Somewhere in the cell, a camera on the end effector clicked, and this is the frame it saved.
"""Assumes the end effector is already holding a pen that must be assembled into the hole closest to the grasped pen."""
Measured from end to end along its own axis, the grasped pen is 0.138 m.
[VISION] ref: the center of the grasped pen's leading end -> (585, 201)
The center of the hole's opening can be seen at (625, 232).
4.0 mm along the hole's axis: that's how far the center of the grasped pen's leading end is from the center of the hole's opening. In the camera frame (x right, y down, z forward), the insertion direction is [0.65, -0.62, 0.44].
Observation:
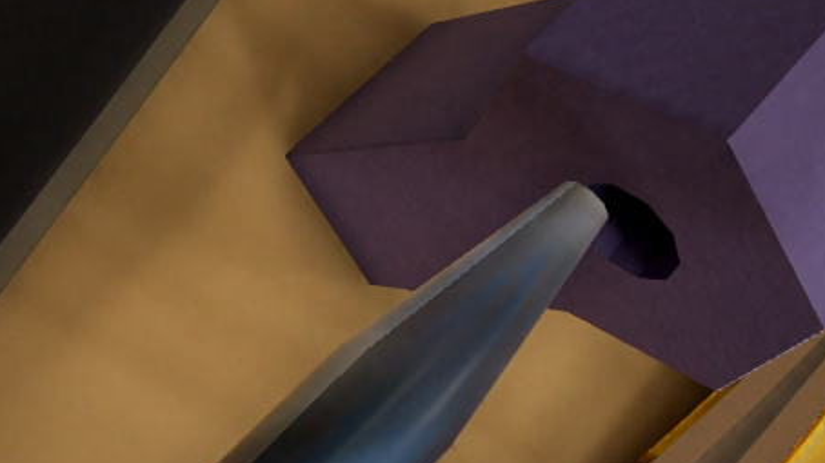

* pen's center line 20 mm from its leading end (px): (392, 406)
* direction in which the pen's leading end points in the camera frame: [0.67, -0.67, 0.32]
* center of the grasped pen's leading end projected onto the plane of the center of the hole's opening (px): (618, 166)
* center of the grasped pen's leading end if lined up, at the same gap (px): (594, 267)
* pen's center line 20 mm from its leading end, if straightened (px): (401, 398)
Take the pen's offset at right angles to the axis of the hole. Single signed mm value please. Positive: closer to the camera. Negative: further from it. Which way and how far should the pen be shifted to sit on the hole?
-6
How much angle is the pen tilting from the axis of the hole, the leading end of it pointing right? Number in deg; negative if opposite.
0
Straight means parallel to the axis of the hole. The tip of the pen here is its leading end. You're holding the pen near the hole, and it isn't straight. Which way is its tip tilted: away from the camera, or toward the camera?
toward
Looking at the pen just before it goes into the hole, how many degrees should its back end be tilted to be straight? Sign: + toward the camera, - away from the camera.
+8°
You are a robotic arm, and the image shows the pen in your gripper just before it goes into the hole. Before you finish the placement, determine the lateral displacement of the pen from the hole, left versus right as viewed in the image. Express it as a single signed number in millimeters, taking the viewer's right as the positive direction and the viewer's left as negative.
-4 mm
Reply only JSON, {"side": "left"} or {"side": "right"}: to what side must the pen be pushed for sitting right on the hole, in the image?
{"side": "right"}
